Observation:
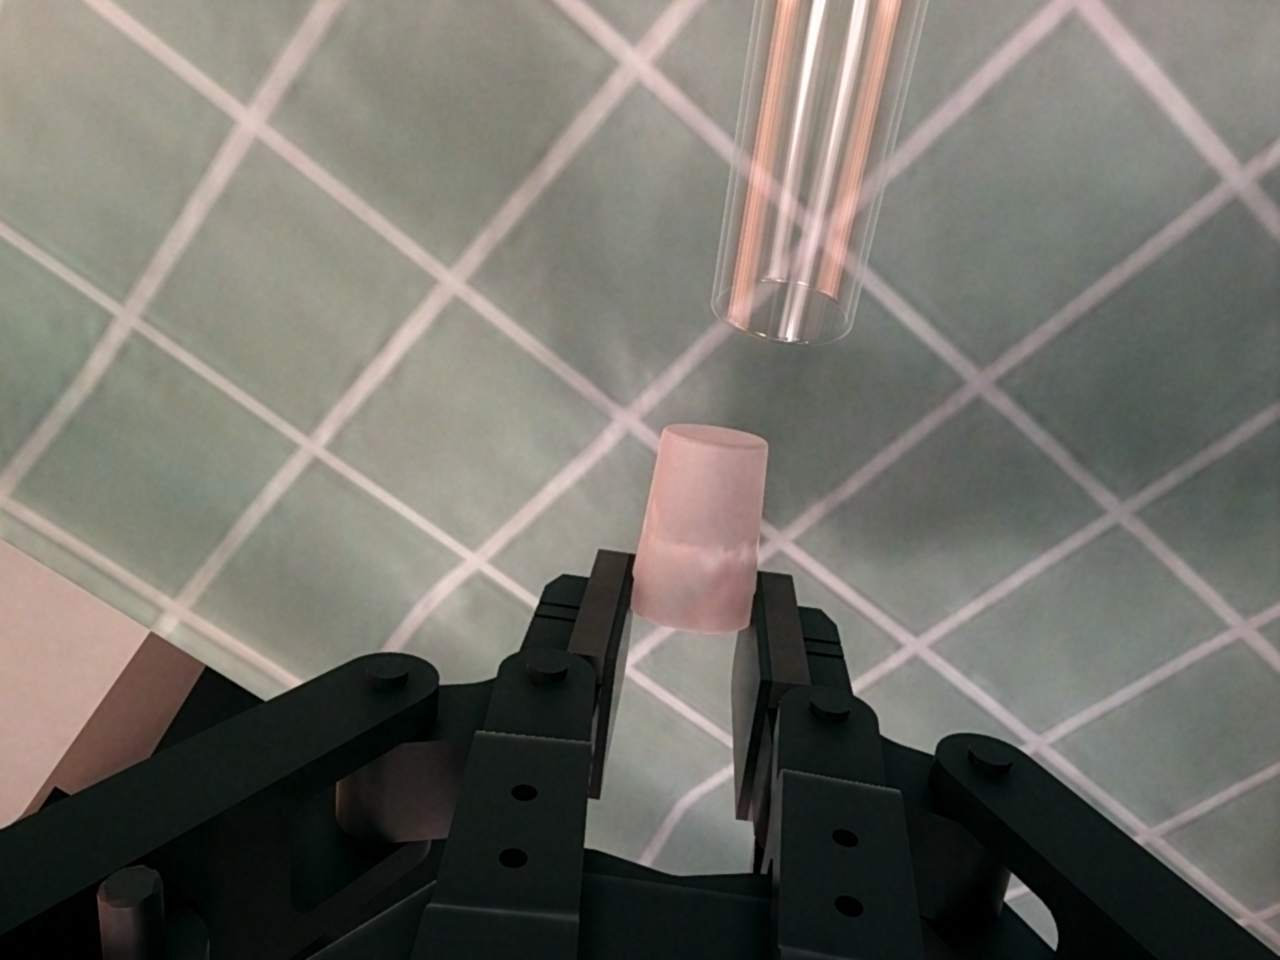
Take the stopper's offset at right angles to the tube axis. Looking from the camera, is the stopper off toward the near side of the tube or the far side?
Near side

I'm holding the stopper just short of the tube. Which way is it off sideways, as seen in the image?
Left.

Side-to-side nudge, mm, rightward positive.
6.2 mm

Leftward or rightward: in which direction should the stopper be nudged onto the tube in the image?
Rightward

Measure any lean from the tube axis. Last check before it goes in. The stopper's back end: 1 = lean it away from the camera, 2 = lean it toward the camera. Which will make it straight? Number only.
1

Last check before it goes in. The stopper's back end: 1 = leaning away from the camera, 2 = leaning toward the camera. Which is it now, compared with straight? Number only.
2
